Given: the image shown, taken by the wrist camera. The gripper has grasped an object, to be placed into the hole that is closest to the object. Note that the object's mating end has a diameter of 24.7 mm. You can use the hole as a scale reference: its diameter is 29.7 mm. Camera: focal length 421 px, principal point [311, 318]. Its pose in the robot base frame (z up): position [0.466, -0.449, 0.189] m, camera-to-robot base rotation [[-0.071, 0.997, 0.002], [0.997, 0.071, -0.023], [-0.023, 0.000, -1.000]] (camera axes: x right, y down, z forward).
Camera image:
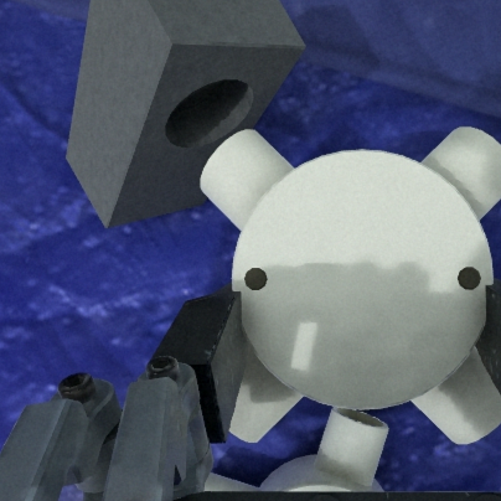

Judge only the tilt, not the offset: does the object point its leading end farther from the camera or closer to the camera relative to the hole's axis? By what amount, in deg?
Farther, 0.8°
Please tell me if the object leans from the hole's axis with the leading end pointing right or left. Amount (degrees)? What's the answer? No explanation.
Left, 15.4°
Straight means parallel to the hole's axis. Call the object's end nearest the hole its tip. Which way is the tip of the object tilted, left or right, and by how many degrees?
Left, 15.4 degrees
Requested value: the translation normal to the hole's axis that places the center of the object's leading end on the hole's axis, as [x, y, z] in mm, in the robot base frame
[-1.1, 1.6, 0.4]
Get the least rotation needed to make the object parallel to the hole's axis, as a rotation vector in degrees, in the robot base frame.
[0, 1, -15]
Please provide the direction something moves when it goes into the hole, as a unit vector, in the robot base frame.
[-0.83, -0.56, 0.00]
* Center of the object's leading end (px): [229, 161]
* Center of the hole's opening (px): [210, 116]
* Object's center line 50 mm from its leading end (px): [344, 276]
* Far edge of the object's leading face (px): [237, 175]
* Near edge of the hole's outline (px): [196, 89]
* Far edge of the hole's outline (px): [222, 137]
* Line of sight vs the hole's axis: 61.2°
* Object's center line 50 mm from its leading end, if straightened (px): [309, 302]
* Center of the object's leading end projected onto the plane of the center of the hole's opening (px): [205, 120]
